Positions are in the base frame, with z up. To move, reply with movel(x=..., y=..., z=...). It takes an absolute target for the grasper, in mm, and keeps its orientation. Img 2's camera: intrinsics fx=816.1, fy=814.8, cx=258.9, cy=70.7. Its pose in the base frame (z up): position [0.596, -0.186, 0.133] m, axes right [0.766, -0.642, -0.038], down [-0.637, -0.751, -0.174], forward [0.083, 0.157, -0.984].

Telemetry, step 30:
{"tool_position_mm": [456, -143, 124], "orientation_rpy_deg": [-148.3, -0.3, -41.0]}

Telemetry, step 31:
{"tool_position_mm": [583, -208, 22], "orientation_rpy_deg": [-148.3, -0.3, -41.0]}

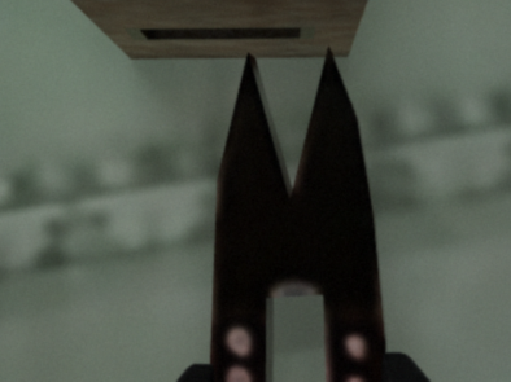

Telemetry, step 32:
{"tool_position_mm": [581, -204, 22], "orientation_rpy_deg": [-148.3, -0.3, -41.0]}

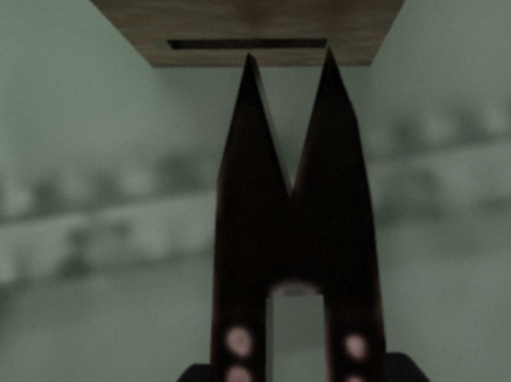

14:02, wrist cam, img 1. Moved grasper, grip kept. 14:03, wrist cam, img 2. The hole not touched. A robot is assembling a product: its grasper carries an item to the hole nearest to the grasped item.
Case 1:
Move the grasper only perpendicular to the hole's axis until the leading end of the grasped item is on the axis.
movel(x=576, y=-200, z=19)

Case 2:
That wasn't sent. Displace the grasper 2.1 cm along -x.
movel(x=560, y=-204, z=22)

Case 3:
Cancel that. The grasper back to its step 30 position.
movel(x=456, y=-143, z=124)
